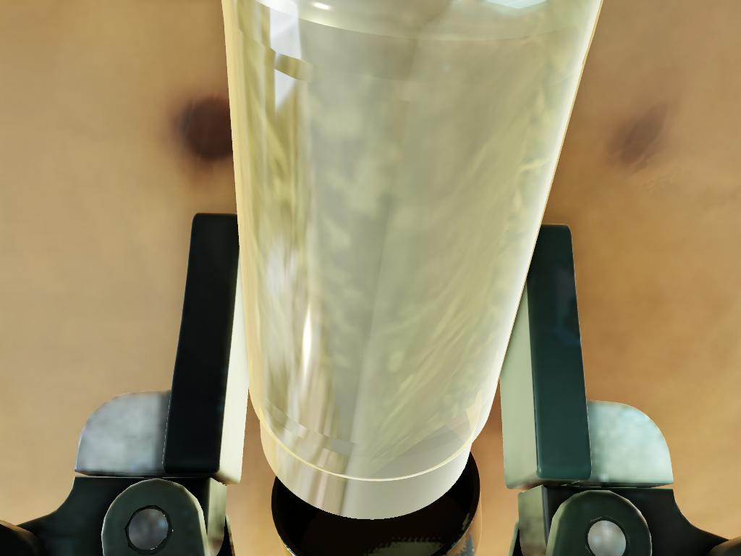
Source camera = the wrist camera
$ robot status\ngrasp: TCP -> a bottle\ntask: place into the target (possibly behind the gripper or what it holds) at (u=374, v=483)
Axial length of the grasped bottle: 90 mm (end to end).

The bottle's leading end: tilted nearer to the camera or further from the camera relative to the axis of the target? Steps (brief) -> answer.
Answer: If it were straight, the bottle would be seen about 44° from end-on
It's seen about 38° from end-on
Its tail end leans 44 - 38 = 6° nearer to the camera, so its leading end points further from the camera
Answer: Further

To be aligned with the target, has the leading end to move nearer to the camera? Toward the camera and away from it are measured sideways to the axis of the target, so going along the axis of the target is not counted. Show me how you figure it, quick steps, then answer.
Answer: Leading end at (366, 424), target at (374, 483)
Gap along the axis ≈ 20.4 mm
Pushed straight in, it lands at (379, 492)
Its miss has a component of 10.8 px nearer to the camera
Scale that way ≈ 3.91 px/mm
Offset = 10.8 / 3.91 = 2.8 mm
Answer: No
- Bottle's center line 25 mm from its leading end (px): (375, 329)
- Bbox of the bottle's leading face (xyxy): [260, 348, 471, 518]
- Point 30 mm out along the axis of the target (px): (354, 378)
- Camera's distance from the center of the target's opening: 15.3 cm
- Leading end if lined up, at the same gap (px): (361, 414)
